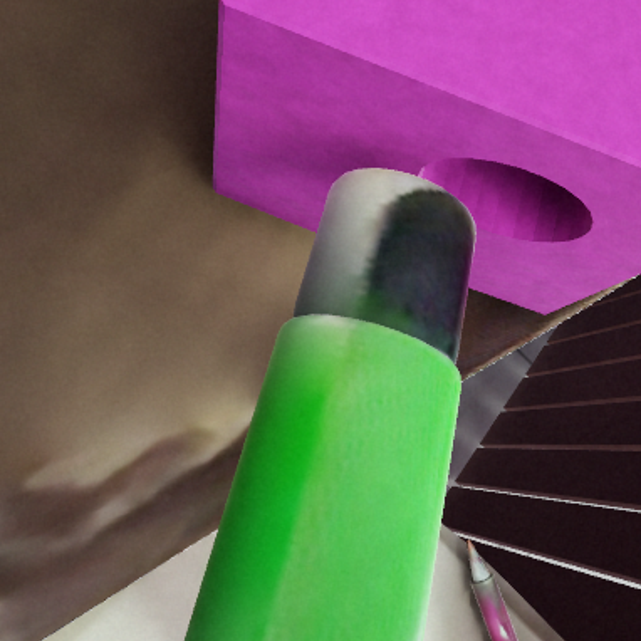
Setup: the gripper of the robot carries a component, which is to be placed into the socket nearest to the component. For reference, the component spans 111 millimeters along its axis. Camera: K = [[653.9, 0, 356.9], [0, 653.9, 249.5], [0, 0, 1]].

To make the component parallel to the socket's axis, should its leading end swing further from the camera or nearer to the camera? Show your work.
If it were straight, the component would be seen about 64° from end-on
It's seen about 56° from end-on
Its back end leans 64 - 56 = 8° nearer to the camera, so its leading end points further from the camera
So: Nearer

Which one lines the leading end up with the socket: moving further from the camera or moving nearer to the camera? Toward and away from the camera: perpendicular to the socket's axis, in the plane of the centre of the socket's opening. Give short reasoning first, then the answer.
Leading end at (405, 201), socket at (504, 203)
Gap along the axis ≈ 6.8 mm
Pushed straight in, it lands at (419, 155)
Its miss has a component of 27.8 px nearer to the camera
Scale that way ≈ 3.74 px/mm
Offset = 27.8 / 3.74 = 7.4 mm
So: Further

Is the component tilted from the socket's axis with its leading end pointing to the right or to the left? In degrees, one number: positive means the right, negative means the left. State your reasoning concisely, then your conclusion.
Leading end at (405, 201)
30 mm back along its center line: (351, 441)
If it were straight, that would be at (336, 444)
The difference has a component of 17.3 px to the right
At about 9.61 px/mm, that's 17.3 / 9.61 = 1.8 mm
Its back end leans asin(1.8 / 30) = 3° that way, so its leading end points to the left
So: -3

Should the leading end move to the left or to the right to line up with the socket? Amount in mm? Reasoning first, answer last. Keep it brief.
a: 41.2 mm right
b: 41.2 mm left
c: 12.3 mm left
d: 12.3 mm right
Leading end at (405, 201), socket at (504, 203)
Gap along the axis ≈ 6.8 mm
Pushed straight in, it lands at (419, 155)
Its miss has a component of 94.3 px to the left
Scale that way ≈ 7.69 px/mm
Offset = 94.3 / 7.69 = 12.3 mm
So: d
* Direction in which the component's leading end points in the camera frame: [0.22, -0.84, 0.49]
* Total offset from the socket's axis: 14.3 mm
